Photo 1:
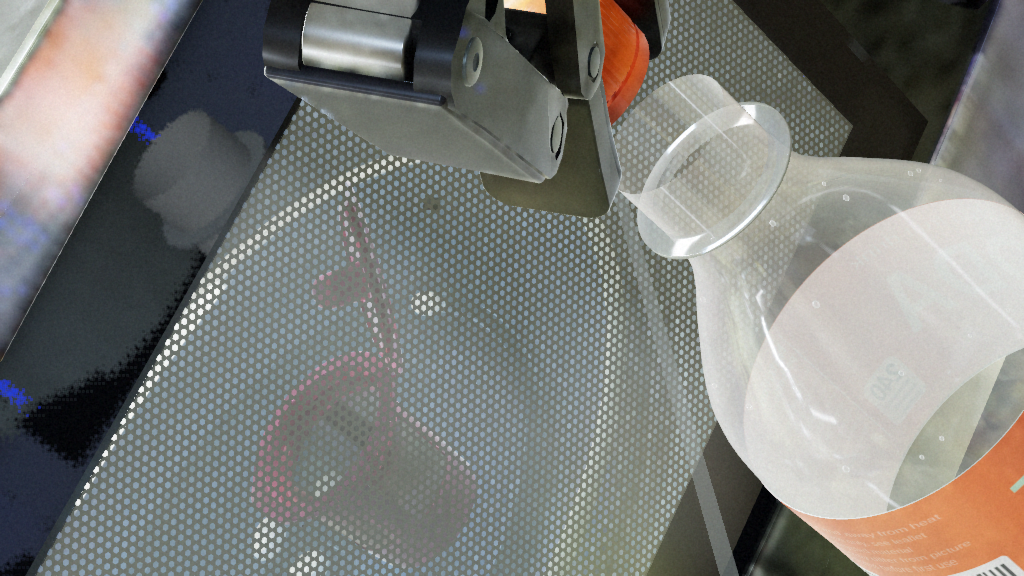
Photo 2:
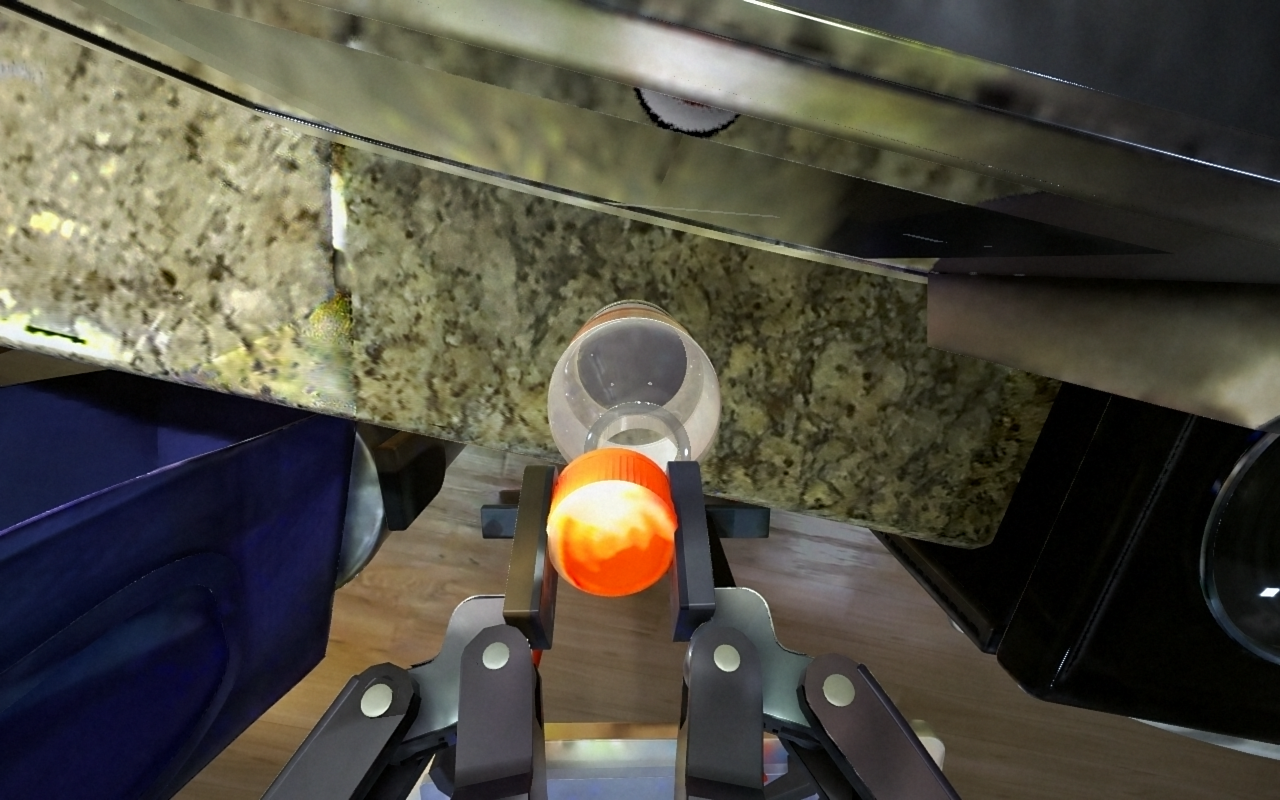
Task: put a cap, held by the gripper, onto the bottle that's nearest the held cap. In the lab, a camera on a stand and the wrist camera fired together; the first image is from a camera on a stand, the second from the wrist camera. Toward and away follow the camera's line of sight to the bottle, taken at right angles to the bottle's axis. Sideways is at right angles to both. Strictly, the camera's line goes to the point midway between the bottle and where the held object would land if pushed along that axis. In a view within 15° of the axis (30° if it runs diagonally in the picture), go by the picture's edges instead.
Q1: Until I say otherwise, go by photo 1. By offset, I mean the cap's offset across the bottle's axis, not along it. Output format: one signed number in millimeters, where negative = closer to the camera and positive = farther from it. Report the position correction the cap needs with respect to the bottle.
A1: 4.2
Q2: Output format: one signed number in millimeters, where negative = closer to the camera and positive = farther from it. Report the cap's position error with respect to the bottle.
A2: -4.2
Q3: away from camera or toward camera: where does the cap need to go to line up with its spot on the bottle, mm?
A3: away from camera, 4.2 mm
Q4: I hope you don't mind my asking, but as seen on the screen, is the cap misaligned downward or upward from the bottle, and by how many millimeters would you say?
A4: Downward, 5.1 mm
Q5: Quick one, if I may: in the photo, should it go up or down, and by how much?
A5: Up, 5.1 mm
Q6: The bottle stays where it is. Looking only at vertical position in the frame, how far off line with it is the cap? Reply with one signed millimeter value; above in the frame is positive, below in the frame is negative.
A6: -5.1 mm
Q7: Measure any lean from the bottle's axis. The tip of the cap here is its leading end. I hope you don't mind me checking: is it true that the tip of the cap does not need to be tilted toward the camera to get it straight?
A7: No
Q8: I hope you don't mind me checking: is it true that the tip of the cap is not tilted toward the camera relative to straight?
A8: Yes
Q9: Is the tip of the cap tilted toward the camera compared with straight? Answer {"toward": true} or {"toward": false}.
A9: {"toward": false}
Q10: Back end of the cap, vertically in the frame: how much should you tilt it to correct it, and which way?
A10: 3°, down
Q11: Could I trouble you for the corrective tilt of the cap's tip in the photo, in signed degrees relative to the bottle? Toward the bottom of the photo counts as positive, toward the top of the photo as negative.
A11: -3°
